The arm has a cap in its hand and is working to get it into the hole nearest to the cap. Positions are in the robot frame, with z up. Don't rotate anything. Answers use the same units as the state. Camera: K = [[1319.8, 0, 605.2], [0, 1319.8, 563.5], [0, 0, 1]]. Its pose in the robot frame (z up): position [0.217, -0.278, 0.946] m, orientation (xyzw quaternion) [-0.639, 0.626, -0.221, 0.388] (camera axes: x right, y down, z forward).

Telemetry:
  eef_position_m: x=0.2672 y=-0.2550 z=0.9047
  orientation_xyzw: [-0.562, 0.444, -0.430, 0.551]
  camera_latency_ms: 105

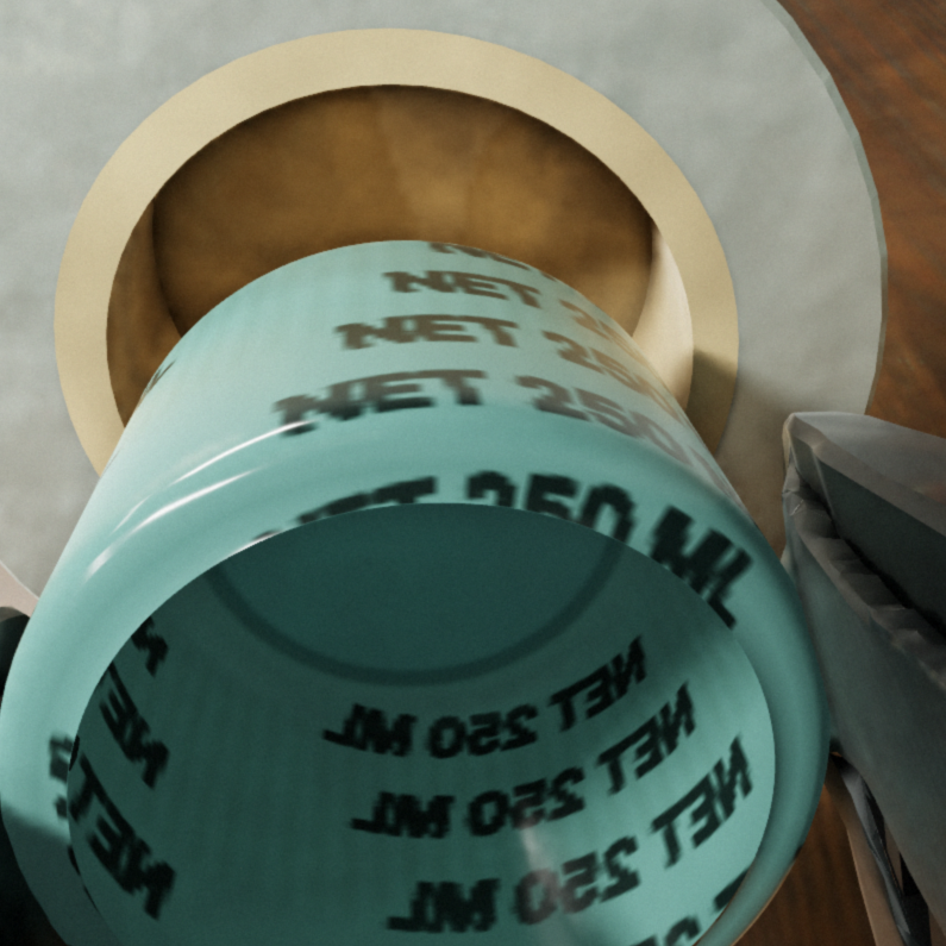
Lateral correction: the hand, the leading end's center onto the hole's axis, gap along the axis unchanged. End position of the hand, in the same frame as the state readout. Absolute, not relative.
x=0.2674 y=-0.2560 z=0.9090
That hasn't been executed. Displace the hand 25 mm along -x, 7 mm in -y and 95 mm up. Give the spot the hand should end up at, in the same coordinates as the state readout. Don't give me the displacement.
x=0.2422 y=-0.2620 z=0.9997
